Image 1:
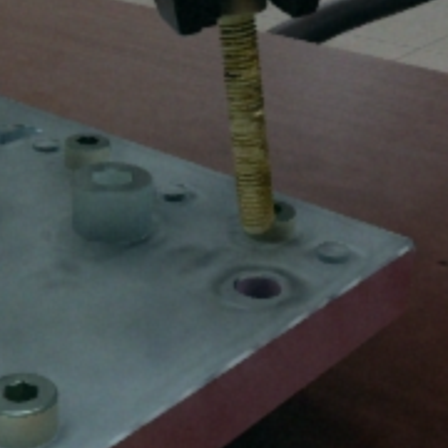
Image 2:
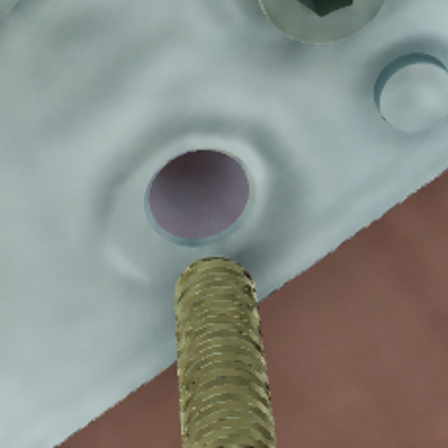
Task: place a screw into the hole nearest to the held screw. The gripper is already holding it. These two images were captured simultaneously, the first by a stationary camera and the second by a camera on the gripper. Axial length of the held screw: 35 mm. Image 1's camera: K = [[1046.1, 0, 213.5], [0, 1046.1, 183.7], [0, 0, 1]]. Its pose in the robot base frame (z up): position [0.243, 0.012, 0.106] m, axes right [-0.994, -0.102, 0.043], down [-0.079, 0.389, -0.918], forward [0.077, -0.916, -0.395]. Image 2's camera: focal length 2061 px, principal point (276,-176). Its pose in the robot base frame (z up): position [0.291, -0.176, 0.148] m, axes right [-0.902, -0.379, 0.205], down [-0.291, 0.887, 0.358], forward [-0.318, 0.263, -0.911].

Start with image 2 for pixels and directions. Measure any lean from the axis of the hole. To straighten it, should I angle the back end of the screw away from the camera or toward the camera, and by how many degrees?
Away from the camera, 7 degrees

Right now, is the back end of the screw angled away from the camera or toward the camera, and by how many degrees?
Toward the camera, 7 degrees

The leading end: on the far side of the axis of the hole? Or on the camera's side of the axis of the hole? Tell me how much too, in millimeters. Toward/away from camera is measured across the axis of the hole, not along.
0.1 mm to the far side

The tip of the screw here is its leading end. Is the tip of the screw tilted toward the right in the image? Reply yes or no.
yes

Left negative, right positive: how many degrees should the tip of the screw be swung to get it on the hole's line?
-6°
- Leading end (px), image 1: (258,228)
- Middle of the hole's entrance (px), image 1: (259,286)
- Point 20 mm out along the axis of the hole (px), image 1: (268,153)
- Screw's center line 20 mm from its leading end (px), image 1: (244,87)
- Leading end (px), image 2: (214,283)
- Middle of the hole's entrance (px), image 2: (200,197)
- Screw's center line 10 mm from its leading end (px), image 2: (222,372)
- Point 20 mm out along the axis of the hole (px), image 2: (262,387)
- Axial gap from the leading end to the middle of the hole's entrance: 9.2 mm
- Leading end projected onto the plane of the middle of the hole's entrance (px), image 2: (189,203)
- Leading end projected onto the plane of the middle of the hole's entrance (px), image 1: (254,287)

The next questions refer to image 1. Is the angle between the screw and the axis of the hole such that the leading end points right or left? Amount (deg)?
9 deg right

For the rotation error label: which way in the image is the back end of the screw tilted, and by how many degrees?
Left, 9°
